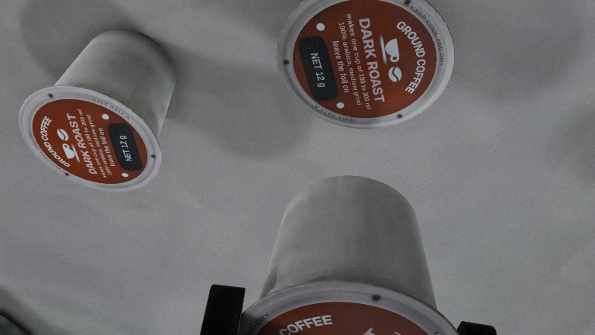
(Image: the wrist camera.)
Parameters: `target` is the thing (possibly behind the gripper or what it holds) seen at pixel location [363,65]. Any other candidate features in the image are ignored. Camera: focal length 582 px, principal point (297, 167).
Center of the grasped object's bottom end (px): (349, 228)
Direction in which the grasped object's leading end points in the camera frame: [0.10, -0.57, 0.81]
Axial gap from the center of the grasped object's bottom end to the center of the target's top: 38.0 mm
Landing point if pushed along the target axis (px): (357, 135)
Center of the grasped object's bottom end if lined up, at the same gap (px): (355, 158)
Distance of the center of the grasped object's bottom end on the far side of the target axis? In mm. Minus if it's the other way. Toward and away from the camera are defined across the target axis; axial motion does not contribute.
+26.9
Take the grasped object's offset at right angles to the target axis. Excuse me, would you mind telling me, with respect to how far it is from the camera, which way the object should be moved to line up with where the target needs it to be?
Nearer the camera
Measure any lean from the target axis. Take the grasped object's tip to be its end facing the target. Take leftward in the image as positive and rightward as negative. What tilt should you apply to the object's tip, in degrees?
-1.6°
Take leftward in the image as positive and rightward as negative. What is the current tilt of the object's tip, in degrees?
1.6°
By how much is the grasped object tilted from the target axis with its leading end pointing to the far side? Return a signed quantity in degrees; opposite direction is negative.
+10.7
